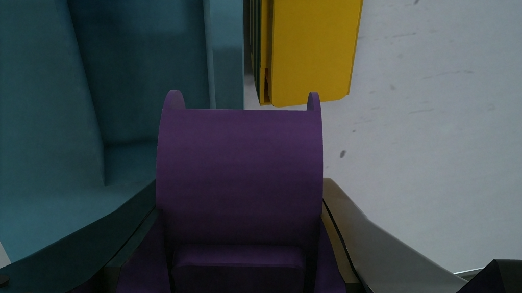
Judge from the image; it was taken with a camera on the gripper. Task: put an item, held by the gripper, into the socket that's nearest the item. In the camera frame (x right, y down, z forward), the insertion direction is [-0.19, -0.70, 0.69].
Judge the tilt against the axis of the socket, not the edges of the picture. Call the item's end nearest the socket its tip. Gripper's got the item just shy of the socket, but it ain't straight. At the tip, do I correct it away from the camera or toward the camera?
Toward
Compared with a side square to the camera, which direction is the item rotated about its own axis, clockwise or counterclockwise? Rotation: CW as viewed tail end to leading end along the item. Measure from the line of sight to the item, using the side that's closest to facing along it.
counterclockwise
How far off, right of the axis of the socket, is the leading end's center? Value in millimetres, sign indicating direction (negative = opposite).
23
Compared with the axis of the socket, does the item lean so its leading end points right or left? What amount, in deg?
right, 12.1 deg
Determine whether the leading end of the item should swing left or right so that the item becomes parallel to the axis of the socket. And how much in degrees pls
left, 12.1 deg
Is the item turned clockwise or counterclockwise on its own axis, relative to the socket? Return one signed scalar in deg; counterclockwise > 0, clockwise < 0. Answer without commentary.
0.2
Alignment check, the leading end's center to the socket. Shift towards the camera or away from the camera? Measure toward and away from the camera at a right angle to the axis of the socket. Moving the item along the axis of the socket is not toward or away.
towards
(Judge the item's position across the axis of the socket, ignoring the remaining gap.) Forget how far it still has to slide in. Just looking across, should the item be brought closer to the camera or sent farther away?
closer
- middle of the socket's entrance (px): [149, 96]
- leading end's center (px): [246, 155]
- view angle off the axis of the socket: 39.7 deg
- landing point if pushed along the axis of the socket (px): [233, 101]
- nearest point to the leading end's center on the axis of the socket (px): [155, 153]
